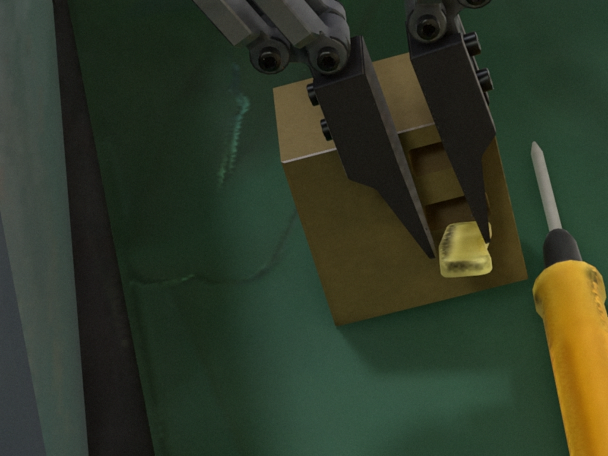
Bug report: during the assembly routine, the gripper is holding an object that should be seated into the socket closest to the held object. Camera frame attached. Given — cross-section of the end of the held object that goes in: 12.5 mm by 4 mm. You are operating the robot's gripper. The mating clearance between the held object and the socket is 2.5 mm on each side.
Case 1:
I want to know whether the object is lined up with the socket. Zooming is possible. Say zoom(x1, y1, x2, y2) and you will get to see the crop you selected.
zoom(348, 120, 608, 380)
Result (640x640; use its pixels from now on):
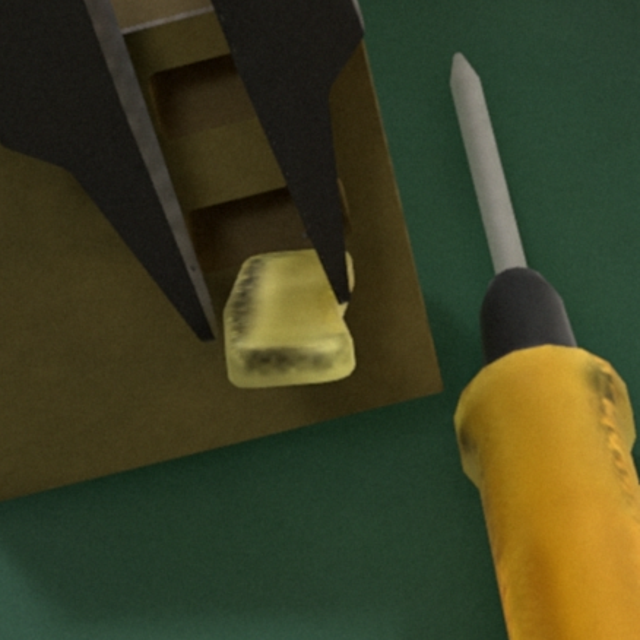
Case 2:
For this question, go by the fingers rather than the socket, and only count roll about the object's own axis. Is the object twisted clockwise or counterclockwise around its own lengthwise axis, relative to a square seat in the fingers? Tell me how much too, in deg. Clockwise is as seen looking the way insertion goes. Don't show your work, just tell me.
11° clockwise
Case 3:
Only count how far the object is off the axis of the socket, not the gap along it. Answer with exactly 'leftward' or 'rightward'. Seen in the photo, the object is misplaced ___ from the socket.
rightward
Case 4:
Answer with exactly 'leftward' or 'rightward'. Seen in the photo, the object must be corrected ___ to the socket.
leftward
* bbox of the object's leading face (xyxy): [246, 244, 348, 289]
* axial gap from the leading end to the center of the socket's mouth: 10 mm
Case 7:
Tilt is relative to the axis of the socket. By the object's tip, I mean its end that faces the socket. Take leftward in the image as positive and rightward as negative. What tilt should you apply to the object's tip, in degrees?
7°
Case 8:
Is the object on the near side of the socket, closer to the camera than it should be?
Yes
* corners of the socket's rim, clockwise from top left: x=182, y=212, x=339, y=172, x=354, y=236, x=199, y=275
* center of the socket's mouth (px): x=268, y=224
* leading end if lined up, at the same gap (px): x=283, y=281
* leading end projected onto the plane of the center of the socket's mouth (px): x=282, y=209
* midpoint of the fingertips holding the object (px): x=275, y=316
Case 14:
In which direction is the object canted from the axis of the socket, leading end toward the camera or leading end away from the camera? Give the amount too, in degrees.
23° away
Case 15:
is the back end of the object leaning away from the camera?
no
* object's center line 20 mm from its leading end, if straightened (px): x=328, y=382
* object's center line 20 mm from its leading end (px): x=288, y=322
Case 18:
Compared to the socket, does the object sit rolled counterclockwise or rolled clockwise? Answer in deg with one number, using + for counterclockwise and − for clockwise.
-6
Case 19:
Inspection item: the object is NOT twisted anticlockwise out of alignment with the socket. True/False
True
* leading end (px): x=297, y=266
